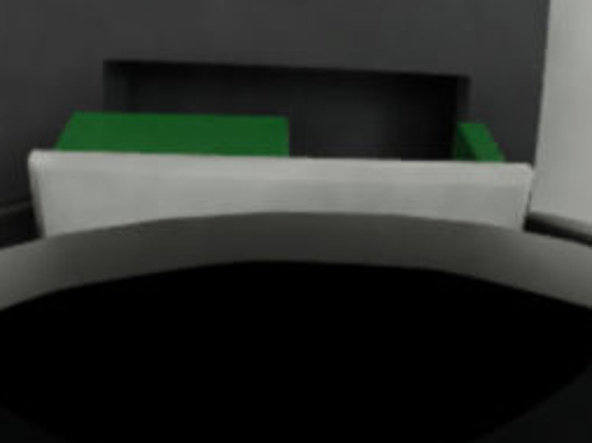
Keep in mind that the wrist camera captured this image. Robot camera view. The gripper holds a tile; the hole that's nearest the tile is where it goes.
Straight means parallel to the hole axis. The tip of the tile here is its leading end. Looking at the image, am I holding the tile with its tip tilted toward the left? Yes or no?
Yes
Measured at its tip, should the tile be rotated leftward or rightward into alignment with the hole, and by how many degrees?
Rightward, 9°
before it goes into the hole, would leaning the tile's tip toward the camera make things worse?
yes
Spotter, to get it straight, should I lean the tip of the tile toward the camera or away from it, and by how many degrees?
Away from the camera, 9°
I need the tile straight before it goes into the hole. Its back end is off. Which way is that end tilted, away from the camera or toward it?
Away from the camera.
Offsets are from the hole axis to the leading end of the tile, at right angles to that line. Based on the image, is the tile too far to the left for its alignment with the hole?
No
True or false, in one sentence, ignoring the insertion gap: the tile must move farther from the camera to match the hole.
False, it must not move farther from the camera.
